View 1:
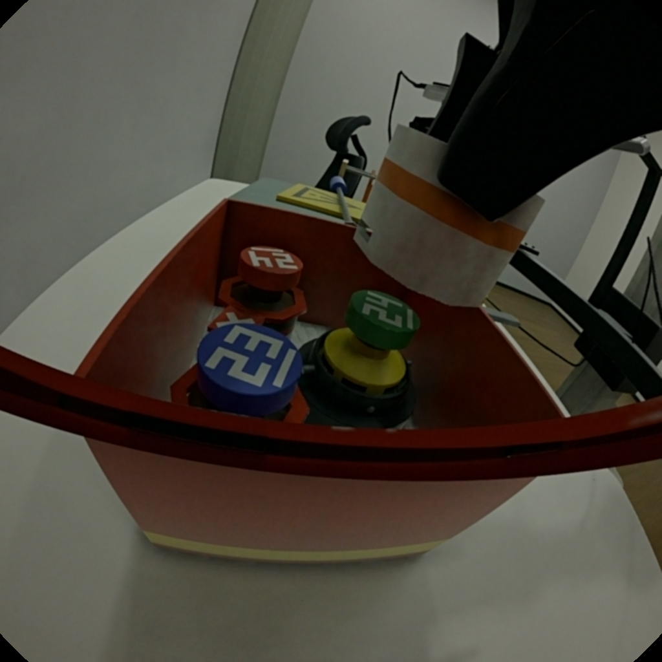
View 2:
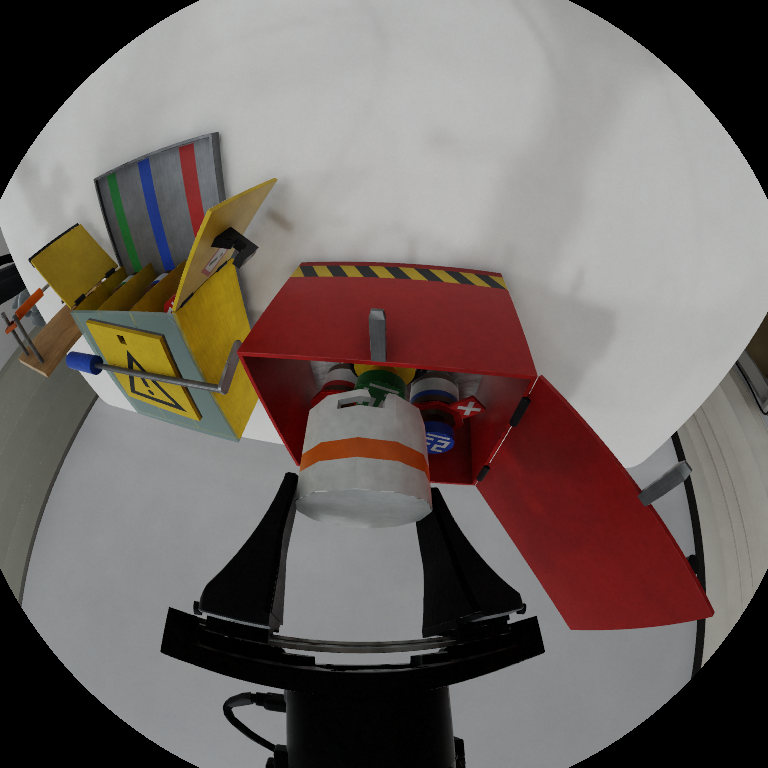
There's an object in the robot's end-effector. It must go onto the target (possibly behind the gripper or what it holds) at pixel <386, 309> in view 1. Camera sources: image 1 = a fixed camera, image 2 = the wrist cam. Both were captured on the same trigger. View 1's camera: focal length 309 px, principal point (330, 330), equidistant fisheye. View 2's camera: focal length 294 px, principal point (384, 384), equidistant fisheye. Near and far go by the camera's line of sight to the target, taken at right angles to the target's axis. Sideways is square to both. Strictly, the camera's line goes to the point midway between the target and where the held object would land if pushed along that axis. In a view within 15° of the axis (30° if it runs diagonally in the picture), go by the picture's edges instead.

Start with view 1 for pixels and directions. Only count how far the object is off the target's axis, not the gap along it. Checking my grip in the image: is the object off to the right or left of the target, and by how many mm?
Right, 6 mm
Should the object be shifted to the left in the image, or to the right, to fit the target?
It should be shifted to the left.
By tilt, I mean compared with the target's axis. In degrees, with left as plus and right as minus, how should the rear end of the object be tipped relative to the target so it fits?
+3°
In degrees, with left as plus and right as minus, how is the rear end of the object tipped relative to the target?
-3°
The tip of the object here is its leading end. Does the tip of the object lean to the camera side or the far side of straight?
It leans to the far side, by 7°.
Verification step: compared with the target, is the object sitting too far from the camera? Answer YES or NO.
YES
